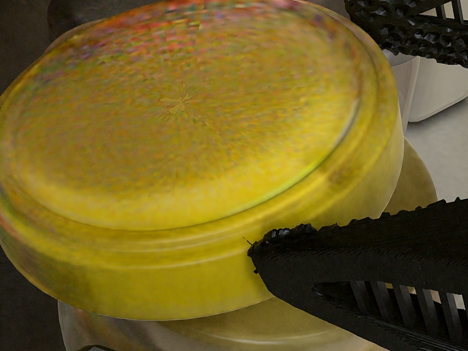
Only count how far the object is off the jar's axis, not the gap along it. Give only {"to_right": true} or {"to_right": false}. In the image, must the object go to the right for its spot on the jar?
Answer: {"to_right": true}
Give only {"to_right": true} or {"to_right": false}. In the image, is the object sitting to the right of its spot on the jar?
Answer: {"to_right": false}
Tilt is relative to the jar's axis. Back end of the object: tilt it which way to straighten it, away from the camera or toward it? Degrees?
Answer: Toward the camera, 4°
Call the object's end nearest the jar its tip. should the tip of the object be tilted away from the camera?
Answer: yes
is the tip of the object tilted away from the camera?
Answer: no
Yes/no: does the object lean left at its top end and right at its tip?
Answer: yes
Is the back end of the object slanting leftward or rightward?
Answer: It slants leftward.
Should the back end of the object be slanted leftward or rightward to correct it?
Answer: It should be slanted rightward.
